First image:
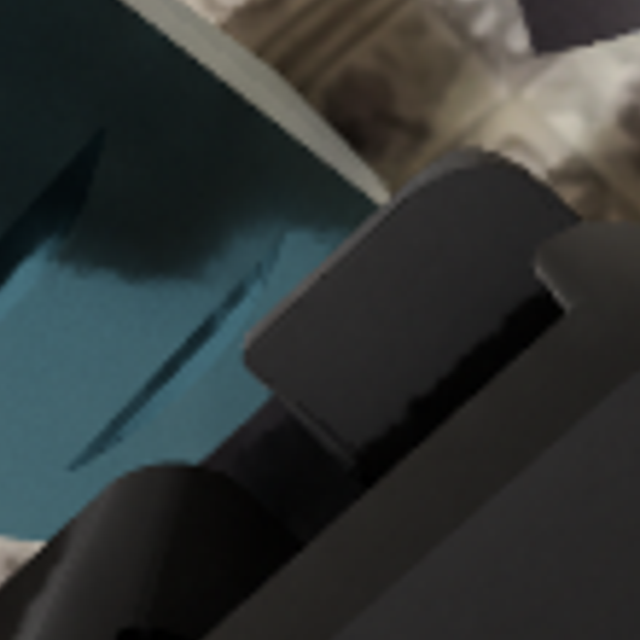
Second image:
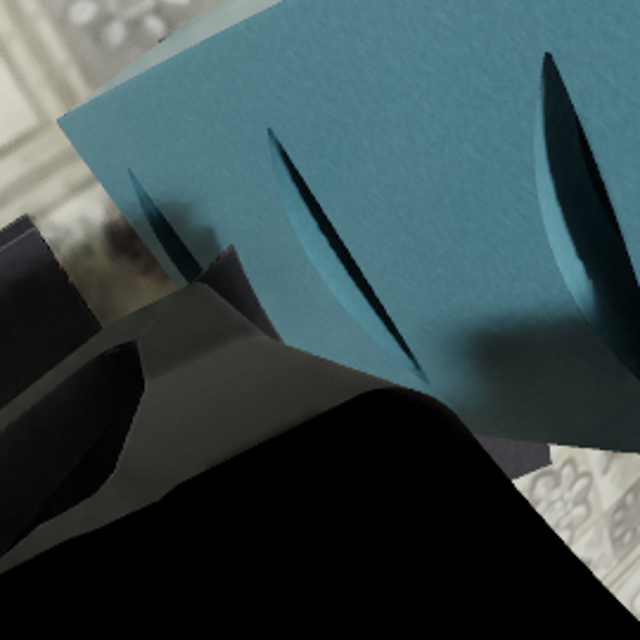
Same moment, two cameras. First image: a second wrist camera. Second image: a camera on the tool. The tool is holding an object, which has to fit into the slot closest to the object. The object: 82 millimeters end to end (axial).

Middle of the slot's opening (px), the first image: (188, 364)
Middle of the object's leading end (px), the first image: (266, 388)
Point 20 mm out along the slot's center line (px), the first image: (247, 457)
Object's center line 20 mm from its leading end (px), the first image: (344, 490)
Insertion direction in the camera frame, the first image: [-0.54, -0.53, 0.65]
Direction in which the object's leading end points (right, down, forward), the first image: [-0.60, -0.59, 0.55]
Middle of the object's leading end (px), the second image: (312, 369)
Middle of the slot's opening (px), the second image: (339, 273)
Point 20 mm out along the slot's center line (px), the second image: (264, 367)
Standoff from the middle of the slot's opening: 13.2 mm
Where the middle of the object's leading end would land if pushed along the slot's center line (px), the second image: (356, 309)
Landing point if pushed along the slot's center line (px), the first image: (226, 331)

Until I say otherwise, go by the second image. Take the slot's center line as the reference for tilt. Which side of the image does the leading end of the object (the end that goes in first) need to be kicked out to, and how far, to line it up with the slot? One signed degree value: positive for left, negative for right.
4°

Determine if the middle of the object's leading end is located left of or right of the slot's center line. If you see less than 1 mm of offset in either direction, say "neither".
Right

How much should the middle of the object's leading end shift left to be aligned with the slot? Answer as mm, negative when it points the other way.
5.7

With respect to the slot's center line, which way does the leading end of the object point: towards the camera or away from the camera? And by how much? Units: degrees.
Towards, 6°

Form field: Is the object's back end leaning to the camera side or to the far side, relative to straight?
The back end leans 6° to the far side.

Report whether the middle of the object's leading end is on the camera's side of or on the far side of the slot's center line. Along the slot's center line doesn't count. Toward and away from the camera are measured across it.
Far side

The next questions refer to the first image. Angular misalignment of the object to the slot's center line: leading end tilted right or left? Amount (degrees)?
Left, 2°

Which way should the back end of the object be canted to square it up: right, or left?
It should be canted left.
